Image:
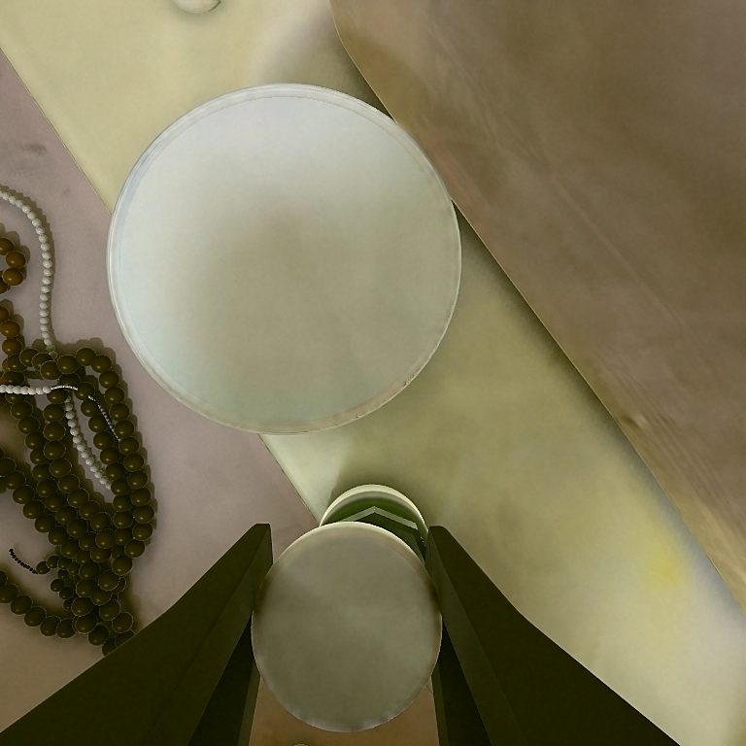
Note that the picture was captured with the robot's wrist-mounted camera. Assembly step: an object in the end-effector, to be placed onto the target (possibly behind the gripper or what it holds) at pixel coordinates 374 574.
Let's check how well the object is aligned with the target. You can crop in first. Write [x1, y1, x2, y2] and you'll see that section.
[160, 406, 500, 746]
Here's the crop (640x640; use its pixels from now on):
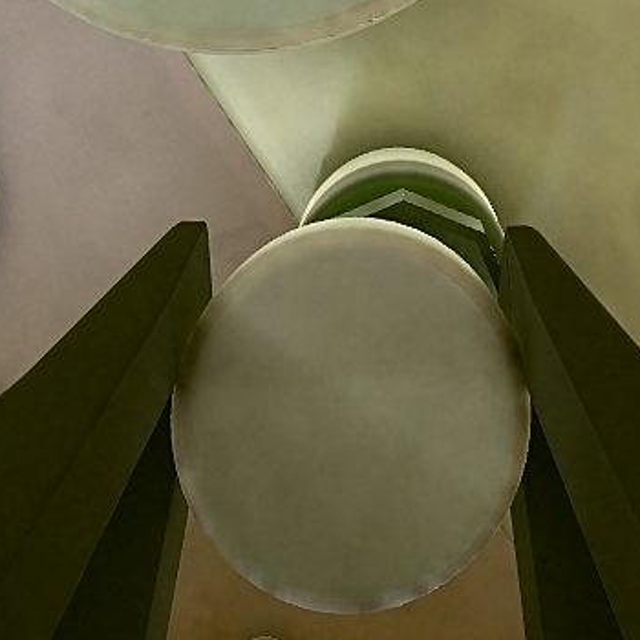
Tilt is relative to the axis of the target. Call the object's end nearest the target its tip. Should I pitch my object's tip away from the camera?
No.
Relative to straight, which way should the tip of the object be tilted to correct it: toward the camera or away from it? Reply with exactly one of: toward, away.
toward
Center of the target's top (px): x=404, y=317
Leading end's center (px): x=353, y=391
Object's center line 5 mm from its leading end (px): x=352, y=405
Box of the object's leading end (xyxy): [185, 216, 520, 576]
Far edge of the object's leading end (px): x=355, y=576
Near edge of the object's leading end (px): x=351, y=216
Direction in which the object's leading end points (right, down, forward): [-0.02, 0.19, 0.98]
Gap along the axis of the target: 21.1 mm
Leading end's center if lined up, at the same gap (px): x=410, y=394
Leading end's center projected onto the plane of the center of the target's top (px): x=357, y=314
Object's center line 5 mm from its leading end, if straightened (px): x=352, y=414
